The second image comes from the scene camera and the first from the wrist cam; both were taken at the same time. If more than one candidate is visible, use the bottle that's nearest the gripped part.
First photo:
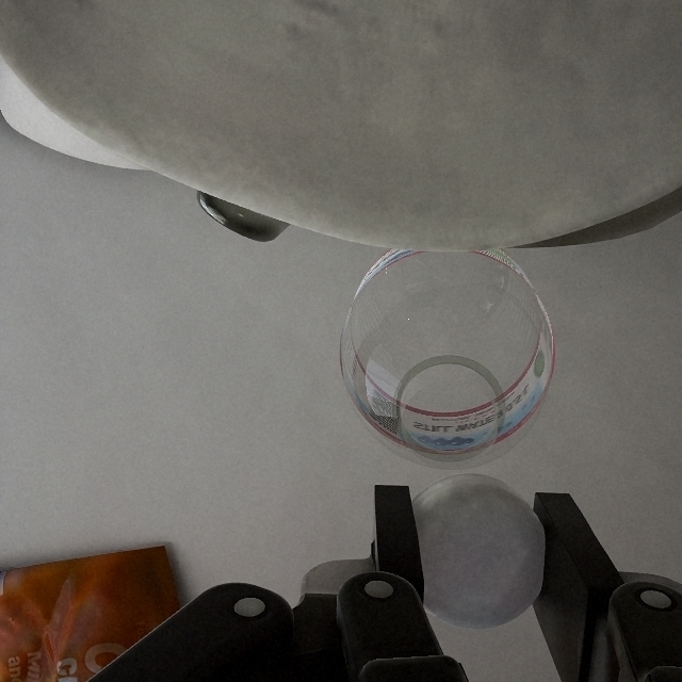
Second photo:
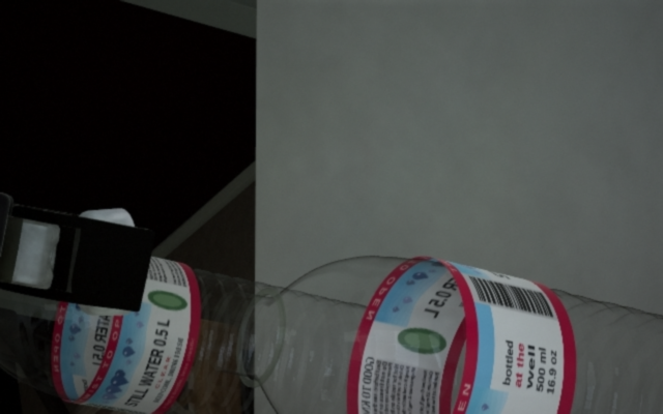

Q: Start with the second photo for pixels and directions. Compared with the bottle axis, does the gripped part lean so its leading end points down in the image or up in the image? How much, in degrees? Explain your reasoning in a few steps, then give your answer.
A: Leading end at x=125, y=261
10 mm back along its center line: x=89, y=263
If it were straight, that would be at x=90, y=254
The difference has a component of 9.4 px down in the image
At about 3.79 px/mm, that's 9.4 / 3.79 = 2.5 mm
Its back end leans asin(2.5 / 10) = 14° that way, so its leading end points up in the image
Final answer: up, 14°
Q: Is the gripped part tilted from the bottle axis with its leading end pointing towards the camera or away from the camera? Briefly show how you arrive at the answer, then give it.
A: Leading end at x=125, y=261
10 mm back along its center line: x=89, y=263
If it were straight, that would be at x=90, y=254
The difference has a component of 1.1 px away from the camera
At about 1.33 px/mm, that's 1.1 / 1.33 = 0.8 mm
Its back end leans asin(0.8 / 10) = 5° that way, so its leading end points towards the camera
Final answer: towards
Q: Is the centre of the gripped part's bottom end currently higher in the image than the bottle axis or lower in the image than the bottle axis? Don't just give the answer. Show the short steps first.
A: Leading end at x=125, y=261, bottle at x=225, y=330
Gap along the axis ≈ 31.3 mm
Pushed straight on, it lands at x=230, y=284
Its miss has a component of 46.1 px up in the image
Scale that way ≈ 3.67 px/mm
Offset = 46.1 / 3.67 = 12.6 mm
Final answer: higher
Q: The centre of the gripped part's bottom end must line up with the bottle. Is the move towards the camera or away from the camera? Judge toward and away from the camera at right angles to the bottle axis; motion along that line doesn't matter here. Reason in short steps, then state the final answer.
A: The second photo: leading end at x=125, y=261, bottle at x=225, y=330
The first photo: leading end at x=468, y=542, bottle at x=449, y=425
Let g be the gap along the axis, d the offset away from the second photo's camera, and s the offset downward in the second photo
s ≈ -12.6 mm
In the second photo it looks 29.8 mm out along the axis: 0.91 g + 0.42 d + 0.01 s = 29.8
In the first photo it looks 2.5 mm across the axis (right is positive): 1.0 d + 0.09 s = 2.5
Solving: g = 31.2 mm, d = 3.6 mm
Final answer: towards
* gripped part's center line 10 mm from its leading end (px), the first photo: x=475, y=556
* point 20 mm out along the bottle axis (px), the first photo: x=451, y=460
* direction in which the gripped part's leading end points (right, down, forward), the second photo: [0.93, -0.04, 0.38]
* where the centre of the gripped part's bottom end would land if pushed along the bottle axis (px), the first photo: x=462, y=475
